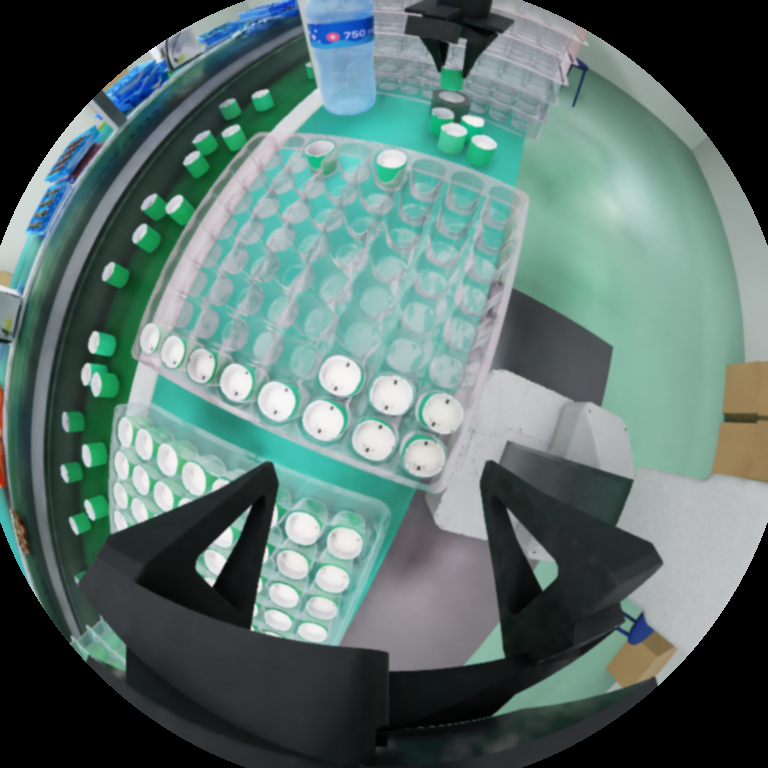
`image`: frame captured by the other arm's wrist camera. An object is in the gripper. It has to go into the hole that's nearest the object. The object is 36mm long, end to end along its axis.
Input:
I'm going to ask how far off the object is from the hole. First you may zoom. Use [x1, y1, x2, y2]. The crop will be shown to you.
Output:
[400, 40, 500, 140]
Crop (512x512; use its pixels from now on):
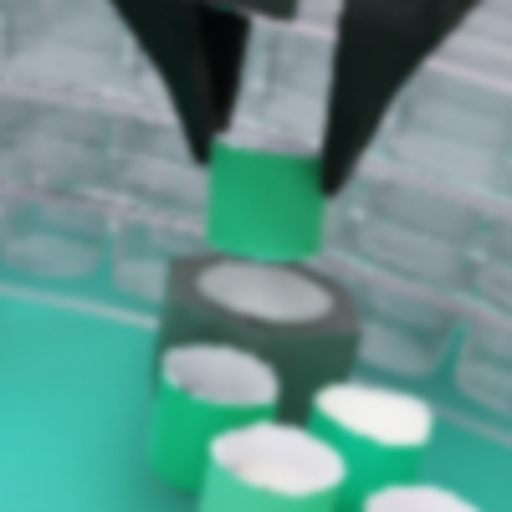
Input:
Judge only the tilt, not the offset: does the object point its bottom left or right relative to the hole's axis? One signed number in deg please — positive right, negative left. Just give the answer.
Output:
5.4
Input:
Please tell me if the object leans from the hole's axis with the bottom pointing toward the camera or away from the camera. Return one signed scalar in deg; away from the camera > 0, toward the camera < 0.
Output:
-12.6
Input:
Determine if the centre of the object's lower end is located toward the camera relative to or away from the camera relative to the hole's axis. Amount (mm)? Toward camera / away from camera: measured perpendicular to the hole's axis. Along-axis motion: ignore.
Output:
Unclear from this view: probably between 2 mm away and 17 mm away. I'd look again from closer, or from another side.
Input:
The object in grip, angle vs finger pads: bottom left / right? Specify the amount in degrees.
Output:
right, 7.5°
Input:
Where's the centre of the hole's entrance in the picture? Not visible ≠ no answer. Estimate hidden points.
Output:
(265, 291)
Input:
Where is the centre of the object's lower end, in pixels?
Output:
(262, 258)
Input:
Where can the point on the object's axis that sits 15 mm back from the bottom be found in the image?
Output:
(266, 211)
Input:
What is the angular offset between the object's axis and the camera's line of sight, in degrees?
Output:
77.1°
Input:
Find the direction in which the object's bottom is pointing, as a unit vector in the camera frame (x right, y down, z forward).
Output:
[0.04, 0.29, 0.96]
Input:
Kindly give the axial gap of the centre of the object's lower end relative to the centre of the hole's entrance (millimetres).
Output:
8 mm
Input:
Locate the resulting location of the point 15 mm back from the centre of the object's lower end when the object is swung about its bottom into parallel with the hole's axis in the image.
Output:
(271, 215)
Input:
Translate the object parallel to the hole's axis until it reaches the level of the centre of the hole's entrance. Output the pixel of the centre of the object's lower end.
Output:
(257, 280)
